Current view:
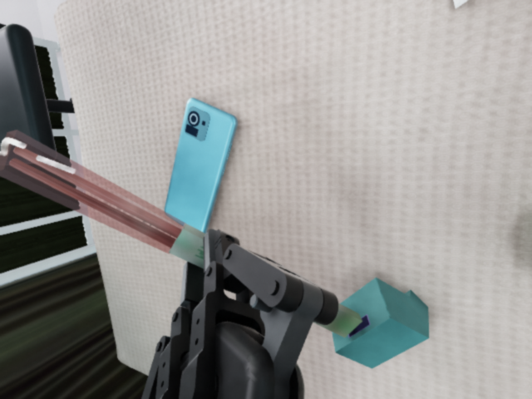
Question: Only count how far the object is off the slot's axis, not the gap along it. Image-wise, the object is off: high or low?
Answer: Low
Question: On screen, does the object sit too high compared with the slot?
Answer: No
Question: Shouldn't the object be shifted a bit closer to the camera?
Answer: Yes
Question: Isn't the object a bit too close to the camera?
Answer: No
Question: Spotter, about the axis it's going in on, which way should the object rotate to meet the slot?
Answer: Clockwise
